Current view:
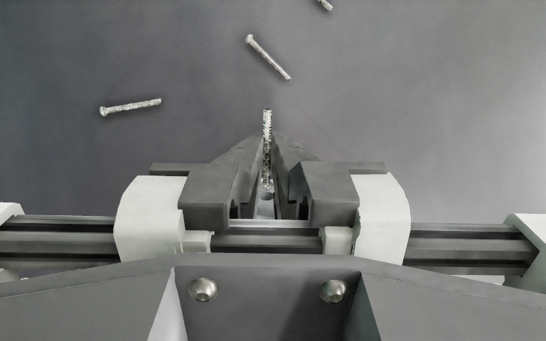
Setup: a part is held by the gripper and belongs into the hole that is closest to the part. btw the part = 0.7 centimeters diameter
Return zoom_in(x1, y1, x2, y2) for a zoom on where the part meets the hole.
zoom_in(220, 120, 320, 220)
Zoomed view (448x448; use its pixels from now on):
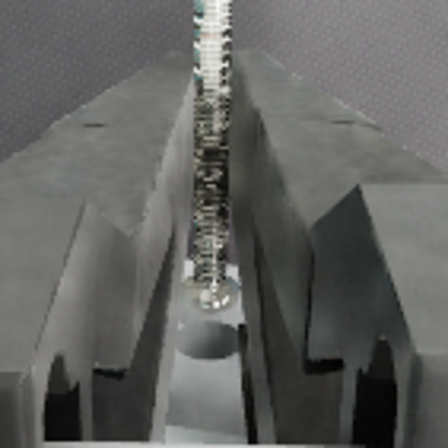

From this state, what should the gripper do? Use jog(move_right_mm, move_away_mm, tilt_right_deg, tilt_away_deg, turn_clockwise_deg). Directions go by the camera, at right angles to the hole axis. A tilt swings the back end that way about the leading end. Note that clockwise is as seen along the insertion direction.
jog(-0.1, -4.0, 0, -1, 0)

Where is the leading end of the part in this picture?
(209, 305)

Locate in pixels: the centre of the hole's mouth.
(208, 340)

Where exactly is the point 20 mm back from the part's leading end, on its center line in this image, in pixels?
(211, 150)

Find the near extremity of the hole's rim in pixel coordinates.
(208, 360)

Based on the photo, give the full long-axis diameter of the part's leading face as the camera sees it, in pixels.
59 px

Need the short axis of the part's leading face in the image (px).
30 px

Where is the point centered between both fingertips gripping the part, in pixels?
(211, 126)

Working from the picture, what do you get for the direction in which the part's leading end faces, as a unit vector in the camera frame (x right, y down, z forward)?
[-0.02, 0.89, 0.46]

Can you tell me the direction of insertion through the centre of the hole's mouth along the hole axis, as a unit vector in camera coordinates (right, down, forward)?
[-0.02, 0.88, 0.47]

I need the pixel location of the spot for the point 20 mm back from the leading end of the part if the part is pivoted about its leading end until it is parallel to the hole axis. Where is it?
(211, 152)

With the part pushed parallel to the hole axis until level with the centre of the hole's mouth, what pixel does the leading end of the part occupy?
(209, 322)

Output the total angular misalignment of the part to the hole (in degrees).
1°
